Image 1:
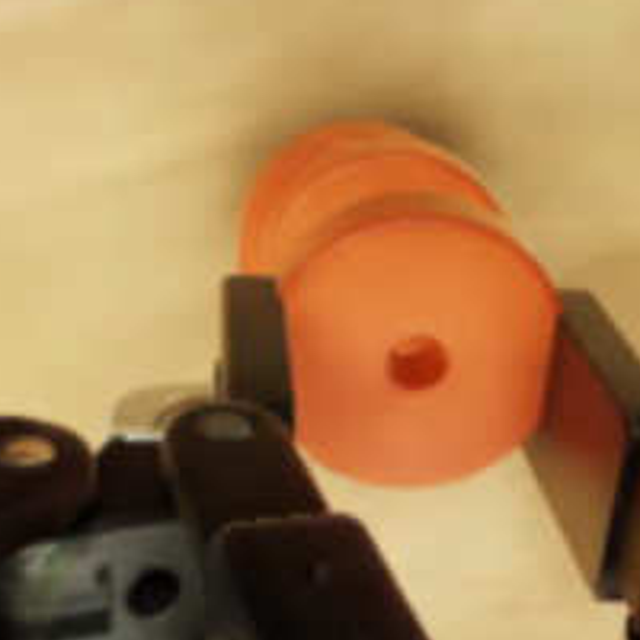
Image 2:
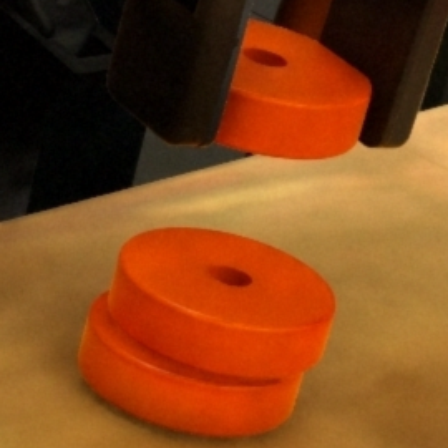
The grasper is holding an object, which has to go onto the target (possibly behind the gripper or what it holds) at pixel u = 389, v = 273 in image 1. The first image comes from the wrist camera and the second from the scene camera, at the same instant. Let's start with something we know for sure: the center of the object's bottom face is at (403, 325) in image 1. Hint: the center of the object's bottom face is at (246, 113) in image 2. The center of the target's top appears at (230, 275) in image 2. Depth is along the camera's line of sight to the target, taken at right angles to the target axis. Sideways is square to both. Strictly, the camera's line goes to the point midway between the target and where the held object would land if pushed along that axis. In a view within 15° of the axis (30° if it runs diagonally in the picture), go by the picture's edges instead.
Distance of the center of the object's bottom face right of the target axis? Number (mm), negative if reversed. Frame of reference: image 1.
-0.6
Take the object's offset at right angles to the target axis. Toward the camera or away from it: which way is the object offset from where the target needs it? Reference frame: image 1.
Toward
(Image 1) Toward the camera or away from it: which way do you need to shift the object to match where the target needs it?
Away
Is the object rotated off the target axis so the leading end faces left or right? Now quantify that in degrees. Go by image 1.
Right, 1°
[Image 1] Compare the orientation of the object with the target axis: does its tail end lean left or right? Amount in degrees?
Left, 1°
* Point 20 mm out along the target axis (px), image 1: (409, 329)
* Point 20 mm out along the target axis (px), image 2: (260, 166)
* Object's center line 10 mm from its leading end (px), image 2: (261, 57)
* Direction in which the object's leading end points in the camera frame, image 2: [-0.30, 0.88, 0.37]
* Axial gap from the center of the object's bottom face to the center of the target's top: 27.6 mm
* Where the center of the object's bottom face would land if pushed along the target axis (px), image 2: (206, 264)
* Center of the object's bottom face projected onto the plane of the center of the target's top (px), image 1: (376, 248)
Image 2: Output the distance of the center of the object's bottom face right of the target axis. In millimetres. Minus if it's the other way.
-4.3
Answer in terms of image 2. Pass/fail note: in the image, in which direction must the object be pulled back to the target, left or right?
Right
